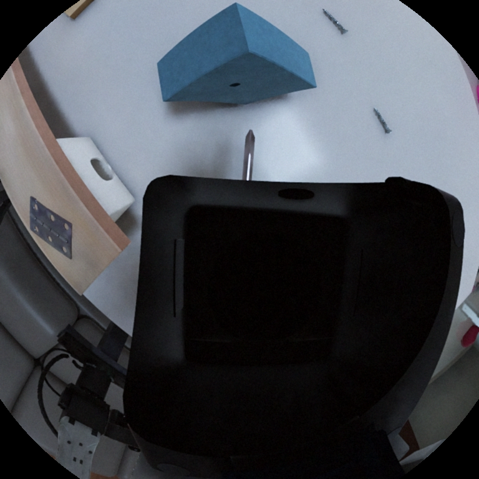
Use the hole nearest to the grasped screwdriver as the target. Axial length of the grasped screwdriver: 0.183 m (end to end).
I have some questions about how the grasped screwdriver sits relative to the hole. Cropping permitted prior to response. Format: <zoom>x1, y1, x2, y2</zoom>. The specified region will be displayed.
<zoom>160, 30, 320, 190</zoom>
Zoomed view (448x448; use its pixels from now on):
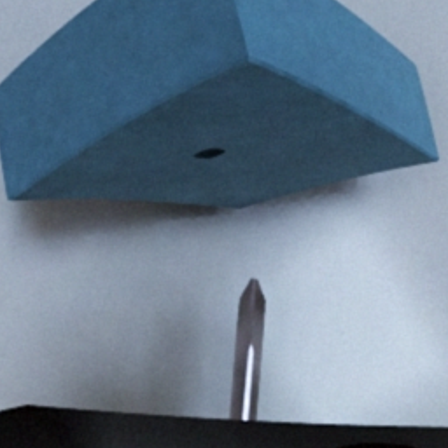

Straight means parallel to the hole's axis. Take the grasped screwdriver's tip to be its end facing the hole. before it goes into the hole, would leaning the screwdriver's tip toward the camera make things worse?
no

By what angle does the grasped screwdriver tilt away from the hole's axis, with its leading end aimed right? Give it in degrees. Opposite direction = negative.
14

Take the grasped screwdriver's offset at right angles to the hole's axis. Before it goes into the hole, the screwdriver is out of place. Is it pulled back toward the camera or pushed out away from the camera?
Pulled back

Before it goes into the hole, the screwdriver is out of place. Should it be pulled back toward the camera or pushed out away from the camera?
Pushed out

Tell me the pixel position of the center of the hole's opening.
(209, 153)

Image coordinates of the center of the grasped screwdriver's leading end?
(254, 278)

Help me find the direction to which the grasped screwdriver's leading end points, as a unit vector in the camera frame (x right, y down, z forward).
[0.07, -0.94, -0.32]

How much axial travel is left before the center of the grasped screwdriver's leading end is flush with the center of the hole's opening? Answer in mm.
27.3 mm

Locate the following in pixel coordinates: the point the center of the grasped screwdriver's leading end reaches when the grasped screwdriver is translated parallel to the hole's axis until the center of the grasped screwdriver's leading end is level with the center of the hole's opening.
(227, 143)

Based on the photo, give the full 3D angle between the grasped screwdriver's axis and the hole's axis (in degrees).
16°
